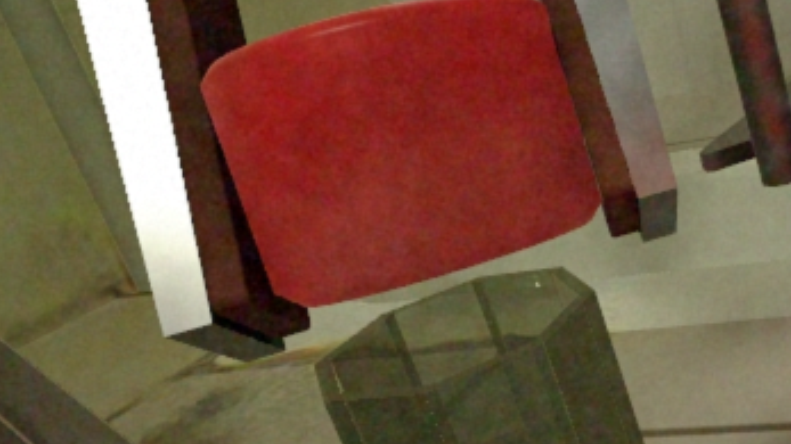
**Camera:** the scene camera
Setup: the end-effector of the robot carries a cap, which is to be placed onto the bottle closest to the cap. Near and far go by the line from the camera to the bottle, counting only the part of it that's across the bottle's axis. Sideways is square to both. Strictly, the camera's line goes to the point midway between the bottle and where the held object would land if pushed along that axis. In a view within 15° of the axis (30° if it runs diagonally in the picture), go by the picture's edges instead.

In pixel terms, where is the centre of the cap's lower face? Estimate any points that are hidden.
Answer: (454,259)
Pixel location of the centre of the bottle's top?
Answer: (455,327)
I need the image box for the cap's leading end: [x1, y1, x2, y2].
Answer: [286, 213, 606, 313]
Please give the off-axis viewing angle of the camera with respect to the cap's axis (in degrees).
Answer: 86 deg
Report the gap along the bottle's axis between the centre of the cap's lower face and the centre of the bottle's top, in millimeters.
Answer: 4.2 mm
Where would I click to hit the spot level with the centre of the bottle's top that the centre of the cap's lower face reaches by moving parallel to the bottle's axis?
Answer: (469,297)
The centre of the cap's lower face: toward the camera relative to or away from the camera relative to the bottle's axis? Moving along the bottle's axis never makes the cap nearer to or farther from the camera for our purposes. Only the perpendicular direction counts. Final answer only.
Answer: Away
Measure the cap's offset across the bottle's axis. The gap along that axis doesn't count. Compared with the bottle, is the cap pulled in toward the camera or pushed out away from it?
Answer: Pushed out
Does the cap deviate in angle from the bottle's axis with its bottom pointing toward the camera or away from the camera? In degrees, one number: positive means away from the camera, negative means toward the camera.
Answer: -11
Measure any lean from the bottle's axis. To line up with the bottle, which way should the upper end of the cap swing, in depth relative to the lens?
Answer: Toward the lens
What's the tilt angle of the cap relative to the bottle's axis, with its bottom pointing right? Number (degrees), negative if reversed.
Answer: -2
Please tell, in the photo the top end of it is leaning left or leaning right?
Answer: right
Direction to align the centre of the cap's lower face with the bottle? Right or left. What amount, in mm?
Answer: Left, 2.1 mm
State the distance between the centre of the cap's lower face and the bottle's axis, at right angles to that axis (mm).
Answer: 7.4 mm
